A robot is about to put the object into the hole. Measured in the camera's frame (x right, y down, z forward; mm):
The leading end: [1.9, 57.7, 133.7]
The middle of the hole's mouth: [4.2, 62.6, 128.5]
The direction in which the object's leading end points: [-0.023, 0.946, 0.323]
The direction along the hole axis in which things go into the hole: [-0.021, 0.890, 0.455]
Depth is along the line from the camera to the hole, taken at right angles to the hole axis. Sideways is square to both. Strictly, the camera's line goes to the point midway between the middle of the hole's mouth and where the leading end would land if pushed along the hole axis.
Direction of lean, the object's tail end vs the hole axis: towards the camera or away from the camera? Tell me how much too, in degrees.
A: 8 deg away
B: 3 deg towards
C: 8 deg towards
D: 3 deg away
A
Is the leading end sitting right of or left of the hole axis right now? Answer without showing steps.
Left
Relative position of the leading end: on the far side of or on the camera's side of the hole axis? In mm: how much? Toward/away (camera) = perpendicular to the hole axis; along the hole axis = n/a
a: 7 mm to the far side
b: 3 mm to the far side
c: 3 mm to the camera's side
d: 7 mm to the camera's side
a
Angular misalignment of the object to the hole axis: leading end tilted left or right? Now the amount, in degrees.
0 deg
